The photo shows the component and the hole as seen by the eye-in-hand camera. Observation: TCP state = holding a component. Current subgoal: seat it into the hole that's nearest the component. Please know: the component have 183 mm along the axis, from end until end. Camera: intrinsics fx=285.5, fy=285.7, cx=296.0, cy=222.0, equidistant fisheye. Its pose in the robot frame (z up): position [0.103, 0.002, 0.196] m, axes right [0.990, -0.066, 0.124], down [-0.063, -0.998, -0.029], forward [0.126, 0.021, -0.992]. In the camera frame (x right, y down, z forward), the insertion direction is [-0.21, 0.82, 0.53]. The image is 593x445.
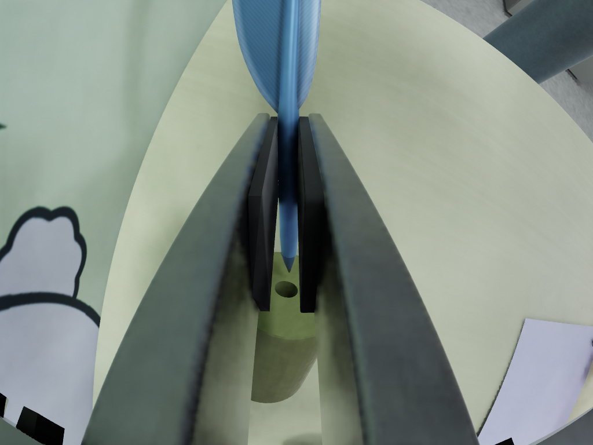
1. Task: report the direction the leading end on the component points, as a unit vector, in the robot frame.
[0.01, -0.87, -0.49]
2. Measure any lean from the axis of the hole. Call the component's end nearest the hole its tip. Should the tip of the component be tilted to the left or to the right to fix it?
The tip should be tilted to the left.
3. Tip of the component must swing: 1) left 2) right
1
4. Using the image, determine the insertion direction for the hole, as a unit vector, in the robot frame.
[-0.20, -0.80, -0.57]
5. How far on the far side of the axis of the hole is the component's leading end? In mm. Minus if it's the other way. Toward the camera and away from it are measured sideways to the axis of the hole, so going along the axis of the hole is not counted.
+4.9
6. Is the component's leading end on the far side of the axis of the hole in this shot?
Yes
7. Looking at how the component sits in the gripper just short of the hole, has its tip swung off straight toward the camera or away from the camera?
Its tip has swung 2° toward the camera.
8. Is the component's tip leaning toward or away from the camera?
It's leaning toward the camera.
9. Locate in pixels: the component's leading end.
(289, 272)
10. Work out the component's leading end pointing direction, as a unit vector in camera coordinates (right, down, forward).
[0.01, 0.88, 0.47]
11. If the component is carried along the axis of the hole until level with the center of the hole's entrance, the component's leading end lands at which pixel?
(287, 280)
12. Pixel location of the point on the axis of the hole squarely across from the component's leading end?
(288, 280)
